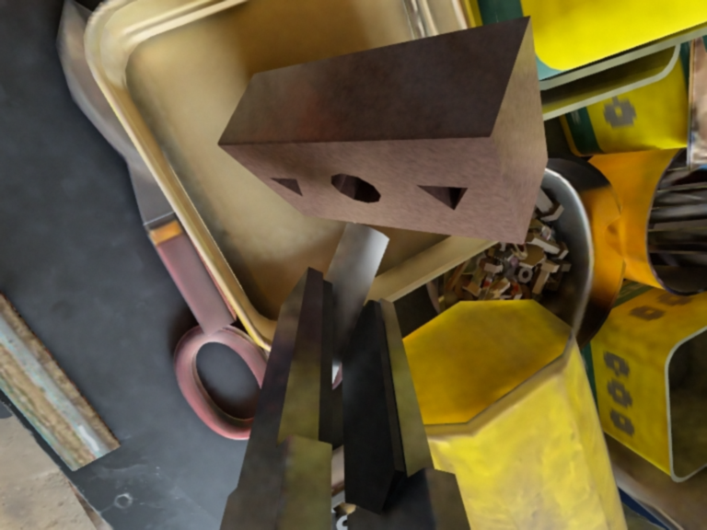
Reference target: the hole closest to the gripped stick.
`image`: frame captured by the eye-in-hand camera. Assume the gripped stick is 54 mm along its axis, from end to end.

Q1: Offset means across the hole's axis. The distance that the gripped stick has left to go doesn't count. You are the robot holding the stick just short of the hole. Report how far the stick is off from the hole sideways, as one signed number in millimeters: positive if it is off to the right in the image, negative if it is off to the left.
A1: +7.5 mm
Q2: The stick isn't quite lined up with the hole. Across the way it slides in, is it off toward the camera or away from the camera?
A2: toward
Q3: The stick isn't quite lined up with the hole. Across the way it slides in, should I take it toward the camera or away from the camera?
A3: away
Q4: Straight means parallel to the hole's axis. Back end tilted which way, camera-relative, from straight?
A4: Away from the camera.
